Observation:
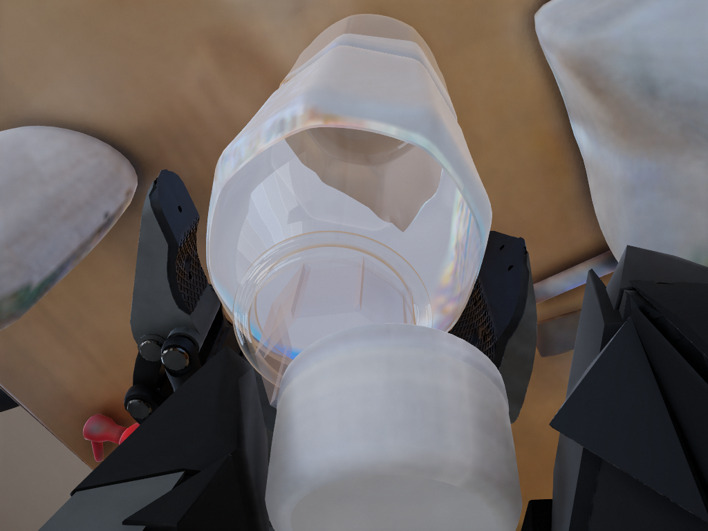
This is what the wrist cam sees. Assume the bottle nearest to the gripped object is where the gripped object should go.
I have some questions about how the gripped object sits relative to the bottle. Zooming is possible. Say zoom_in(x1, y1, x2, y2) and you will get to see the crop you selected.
zoom_in(220, 131, 620, 531)
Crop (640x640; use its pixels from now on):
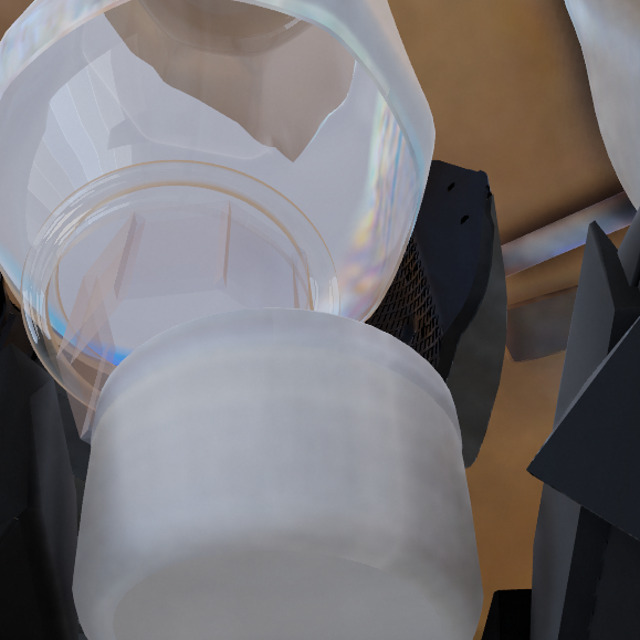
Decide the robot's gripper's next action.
Swing the gripped object's rear end 12 deg nearer to the camera, pivoting on its leading end. Move the gripped object 7.3 mm to the left. Then slide it straight on.
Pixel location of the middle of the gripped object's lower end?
x=274, y=428
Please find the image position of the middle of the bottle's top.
x=191, y=387
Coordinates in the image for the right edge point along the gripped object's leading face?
x=453, y=437
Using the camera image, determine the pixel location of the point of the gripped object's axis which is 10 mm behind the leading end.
x=274, y=537
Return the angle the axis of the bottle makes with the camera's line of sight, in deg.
39
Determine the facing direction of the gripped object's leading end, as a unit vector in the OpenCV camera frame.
[0.04, -0.65, 0.76]
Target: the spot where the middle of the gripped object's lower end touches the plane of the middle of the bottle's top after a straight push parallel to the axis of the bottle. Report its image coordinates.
x=273, y=385
